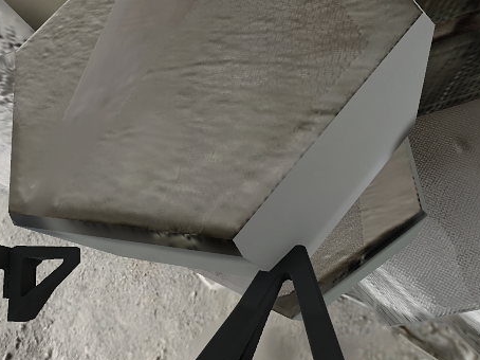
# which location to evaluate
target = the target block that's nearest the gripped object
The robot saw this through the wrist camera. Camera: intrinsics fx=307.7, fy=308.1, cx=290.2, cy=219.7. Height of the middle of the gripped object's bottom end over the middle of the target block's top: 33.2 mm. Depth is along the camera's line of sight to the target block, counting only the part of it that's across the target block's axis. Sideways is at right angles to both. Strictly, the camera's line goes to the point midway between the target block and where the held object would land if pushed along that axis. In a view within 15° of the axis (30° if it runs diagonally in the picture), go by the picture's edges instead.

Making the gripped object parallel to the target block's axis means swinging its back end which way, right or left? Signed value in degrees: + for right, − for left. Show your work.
Bottom at [237, 128]
50 mm back along its center line: [200, 72]
If it were straight, that would be at [202, 72]
The difference has a component of 2.3 px left
At about 1.85 px/mm, that's 2.3 / 1.85 = 1.2 mm
Its back end leans asin(1.2 / 50) = 1° that way, so its bottom points right
Answer: 1

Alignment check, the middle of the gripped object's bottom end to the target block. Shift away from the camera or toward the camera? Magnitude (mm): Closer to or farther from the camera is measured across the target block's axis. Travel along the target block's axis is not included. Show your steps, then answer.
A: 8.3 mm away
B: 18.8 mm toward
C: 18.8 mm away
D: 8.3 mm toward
Bottom at [237, 128], target block at [276, 163]
Gap along the axis ≈ 33.2 mm
Pushed straight on, it lands at [253, 153]
Its miss has a component of 20.3 px away from the camera
Scale that way ≈ 1.08 px/mm
Offset = 20.3 / 1.08 = 18.8 mm
Answer: B

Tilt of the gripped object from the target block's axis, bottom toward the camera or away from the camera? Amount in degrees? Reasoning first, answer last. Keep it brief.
Bottom at [237, 128]
50 mm back along its center line: [200, 72]
If it were straight, that would be at [202, 72]
The difference has a component of 1.1 px away from the camera
At about 1.3 px/mm, that's 1.1 / 1.3 = 0.8 mm
Its back end leans asin(0.8 / 50) = 1° that way, so its bottom points toward the camera
Answer: Toward, 1°
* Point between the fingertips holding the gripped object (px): [290, 245]
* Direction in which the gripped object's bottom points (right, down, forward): [0.24, 0.33, 0.91]
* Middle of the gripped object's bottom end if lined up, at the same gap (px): [263, 138]
